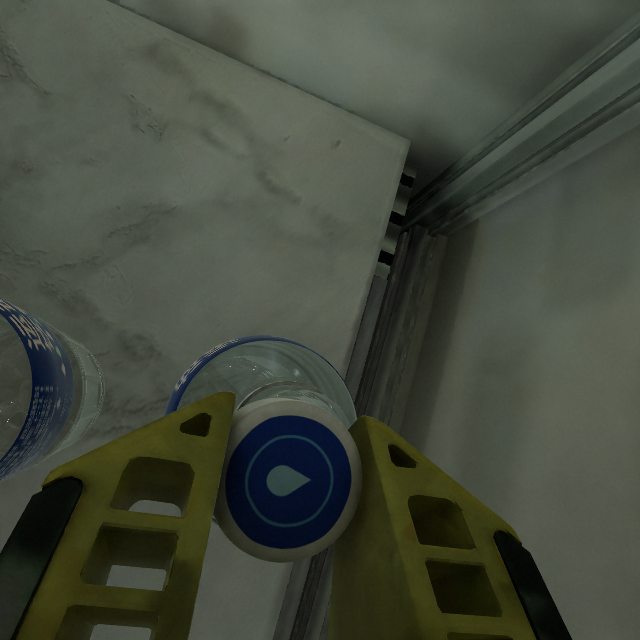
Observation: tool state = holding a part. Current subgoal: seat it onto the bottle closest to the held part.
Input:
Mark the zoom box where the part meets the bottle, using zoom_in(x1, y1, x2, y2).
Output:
zoom_in(120, 300, 440, 620)
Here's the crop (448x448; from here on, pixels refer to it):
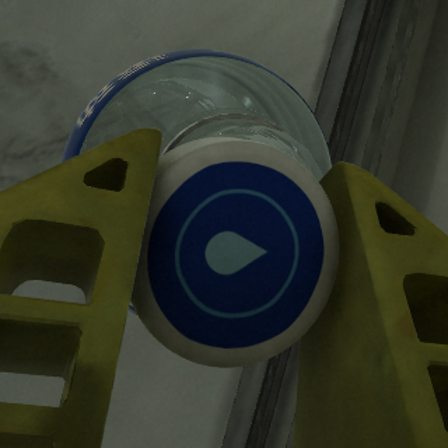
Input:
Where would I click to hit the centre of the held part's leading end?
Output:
(218, 236)
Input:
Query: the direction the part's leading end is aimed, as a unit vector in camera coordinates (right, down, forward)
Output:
[-0.26, 0.14, 0.95]
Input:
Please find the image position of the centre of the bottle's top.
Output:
(253, 206)
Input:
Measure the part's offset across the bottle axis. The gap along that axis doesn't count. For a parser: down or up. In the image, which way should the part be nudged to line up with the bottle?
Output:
up
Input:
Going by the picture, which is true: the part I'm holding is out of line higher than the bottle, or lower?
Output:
lower
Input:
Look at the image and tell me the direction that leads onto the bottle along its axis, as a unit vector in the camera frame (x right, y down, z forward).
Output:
[-0.27, 0.14, 0.95]
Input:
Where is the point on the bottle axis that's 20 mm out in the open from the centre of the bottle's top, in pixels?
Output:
(288, 222)
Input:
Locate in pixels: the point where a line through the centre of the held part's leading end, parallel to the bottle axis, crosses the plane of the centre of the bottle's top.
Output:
(216, 235)
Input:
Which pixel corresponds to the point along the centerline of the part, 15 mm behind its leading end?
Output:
(237, 252)
